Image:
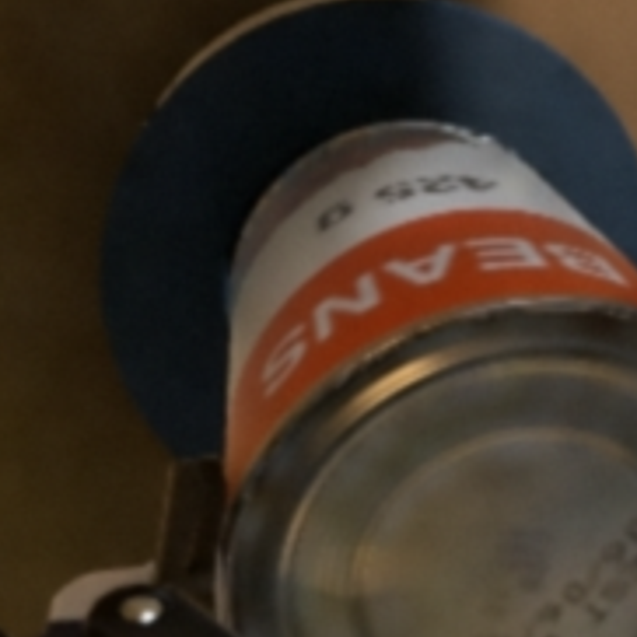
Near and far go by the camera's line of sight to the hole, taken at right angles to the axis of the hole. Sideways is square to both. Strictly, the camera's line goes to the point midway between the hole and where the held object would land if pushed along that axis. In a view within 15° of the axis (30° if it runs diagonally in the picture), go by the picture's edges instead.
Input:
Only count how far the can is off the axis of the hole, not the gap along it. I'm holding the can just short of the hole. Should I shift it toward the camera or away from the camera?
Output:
I should shift it away from the camera.

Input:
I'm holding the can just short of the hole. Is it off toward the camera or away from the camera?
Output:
It's off toward the camera.

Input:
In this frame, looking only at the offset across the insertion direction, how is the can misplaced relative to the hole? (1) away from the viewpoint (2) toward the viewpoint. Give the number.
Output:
2

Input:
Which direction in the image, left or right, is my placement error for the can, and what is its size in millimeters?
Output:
Right, 3.4 mm

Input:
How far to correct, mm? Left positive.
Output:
3.4 mm
